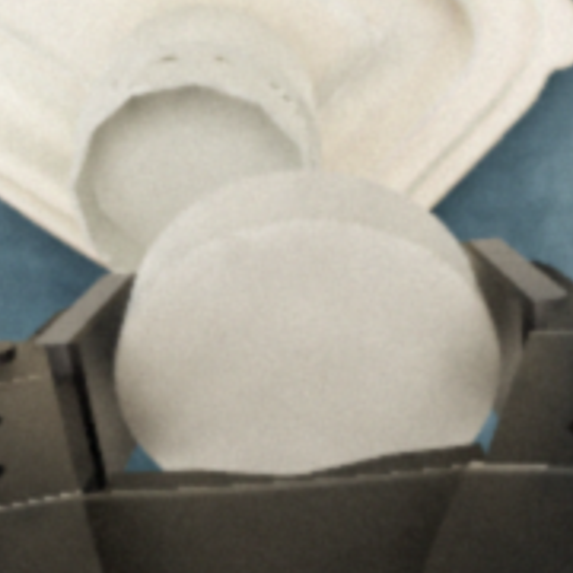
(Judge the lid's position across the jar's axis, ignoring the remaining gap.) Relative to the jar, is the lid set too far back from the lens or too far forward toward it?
Too far back from the lens, 4 mm.
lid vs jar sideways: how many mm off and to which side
20 mm, right
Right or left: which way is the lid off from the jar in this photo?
It's off to the right.
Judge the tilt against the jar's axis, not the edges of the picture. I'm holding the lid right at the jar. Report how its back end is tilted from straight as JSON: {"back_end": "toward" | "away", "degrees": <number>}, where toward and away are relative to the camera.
{"back_end": "toward", "degrees": 2.3}
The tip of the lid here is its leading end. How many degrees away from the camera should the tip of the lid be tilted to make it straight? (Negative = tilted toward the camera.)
-2.3°
